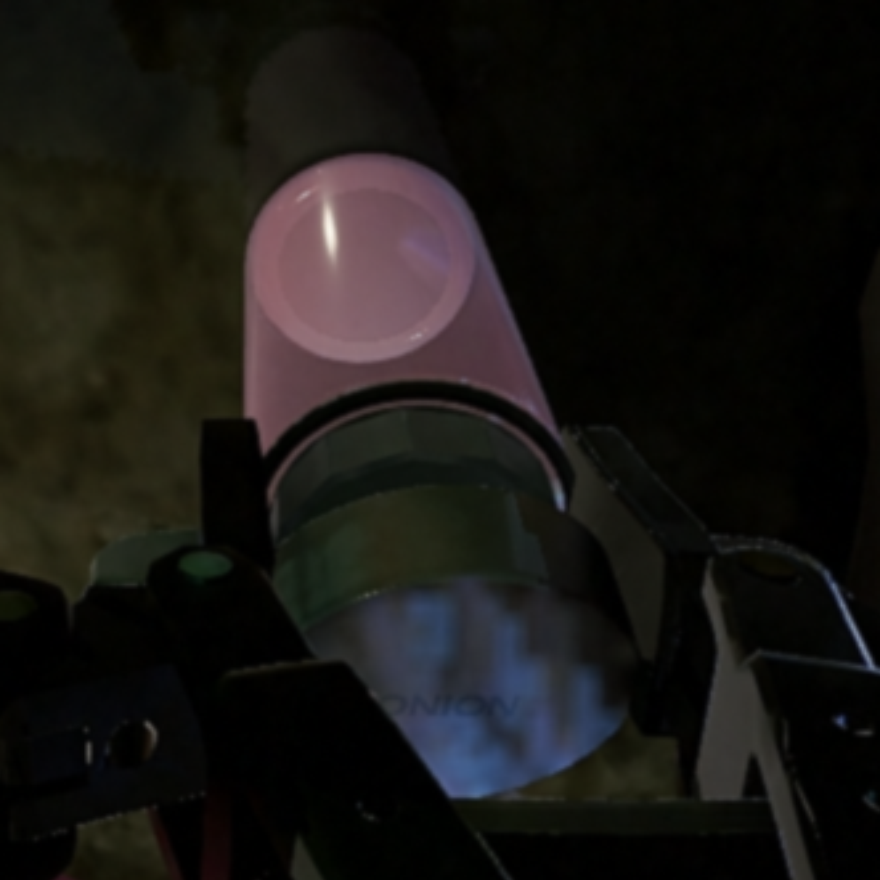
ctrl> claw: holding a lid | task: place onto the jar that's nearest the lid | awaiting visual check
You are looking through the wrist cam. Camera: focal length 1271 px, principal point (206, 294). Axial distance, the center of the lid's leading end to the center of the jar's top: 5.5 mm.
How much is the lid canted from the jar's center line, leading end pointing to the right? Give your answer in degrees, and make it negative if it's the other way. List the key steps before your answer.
Leading end at (426, 608)
10 mm back along its center line: (440, 681)
If it were straight, that would be at (438, 669)
The difference has a component of 0.4 px to the right
At about 9.04 px/mm, that's 0.4 / 9.04 = 0.0 mm
Its rear end leans asin(0.0 / 10) = 0° that way
Answer: 0
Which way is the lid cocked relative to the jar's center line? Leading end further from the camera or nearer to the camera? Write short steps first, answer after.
If it were straight, the lid would be seen about 42° from end-on
It's seen about 54° from end-on
Its rear end leans 54 - 42 = 12° further from the camera, so its leading end points nearer to the camera
Answer: Nearer
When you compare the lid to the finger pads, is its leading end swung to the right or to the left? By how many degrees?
0°
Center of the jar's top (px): (421, 577)
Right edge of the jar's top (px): (576, 553)
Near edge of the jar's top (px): (398, 452)
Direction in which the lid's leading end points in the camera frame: [-0.02, -0.63, 0.78]
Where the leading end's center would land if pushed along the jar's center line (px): (421, 578)
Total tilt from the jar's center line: 12°
